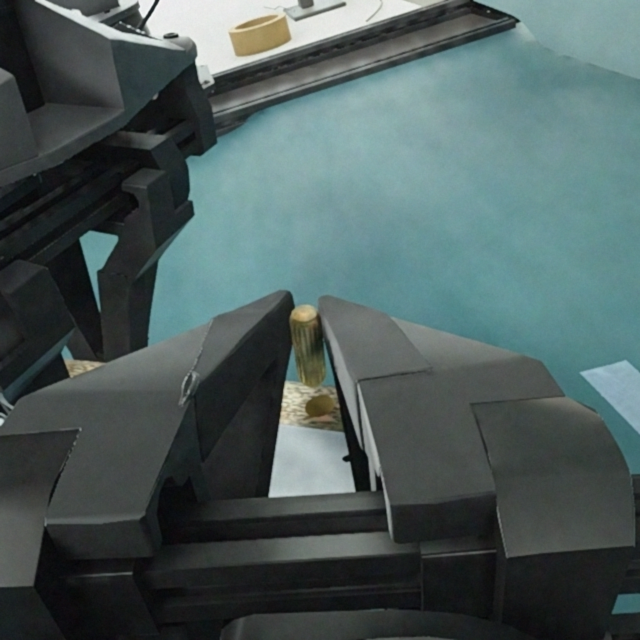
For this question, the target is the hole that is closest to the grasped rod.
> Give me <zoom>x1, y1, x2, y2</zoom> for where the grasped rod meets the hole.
<zoom>200, 290, 370, 460</zoom>
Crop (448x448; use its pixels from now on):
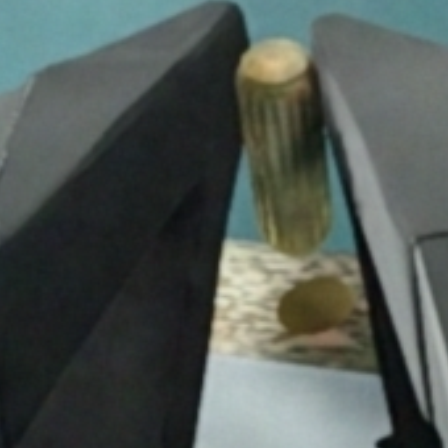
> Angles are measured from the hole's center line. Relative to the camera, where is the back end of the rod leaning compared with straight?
Toward the camera
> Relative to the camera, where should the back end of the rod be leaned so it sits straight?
Away from the camera
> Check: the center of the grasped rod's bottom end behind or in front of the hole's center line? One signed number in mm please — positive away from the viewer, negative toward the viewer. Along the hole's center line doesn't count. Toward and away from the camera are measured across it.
7
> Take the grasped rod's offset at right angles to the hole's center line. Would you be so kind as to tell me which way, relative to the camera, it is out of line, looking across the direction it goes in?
Away from the camera
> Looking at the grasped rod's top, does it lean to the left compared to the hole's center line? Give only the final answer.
no
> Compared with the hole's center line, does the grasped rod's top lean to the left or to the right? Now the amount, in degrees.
right, 8°
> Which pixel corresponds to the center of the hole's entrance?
[315, 306]
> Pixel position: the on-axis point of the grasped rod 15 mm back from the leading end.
[284, 133]
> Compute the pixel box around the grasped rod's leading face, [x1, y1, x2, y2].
[262, 210, 332, 263]
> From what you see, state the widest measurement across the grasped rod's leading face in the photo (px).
70 px
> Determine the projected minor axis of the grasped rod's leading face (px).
53 px
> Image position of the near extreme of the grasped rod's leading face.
[305, 262]
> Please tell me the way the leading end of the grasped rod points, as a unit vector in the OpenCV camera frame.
[0.08, 0.72, 0.68]
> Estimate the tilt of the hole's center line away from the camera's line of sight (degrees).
47°
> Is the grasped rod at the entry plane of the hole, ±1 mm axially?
no
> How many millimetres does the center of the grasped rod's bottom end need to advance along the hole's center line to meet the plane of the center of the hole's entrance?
4 mm
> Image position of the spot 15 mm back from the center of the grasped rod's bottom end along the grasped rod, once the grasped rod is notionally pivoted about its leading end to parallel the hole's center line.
[259, 124]
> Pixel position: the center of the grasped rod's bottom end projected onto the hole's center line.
[305, 278]
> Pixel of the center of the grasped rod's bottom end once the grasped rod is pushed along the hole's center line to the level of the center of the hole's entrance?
[306, 263]
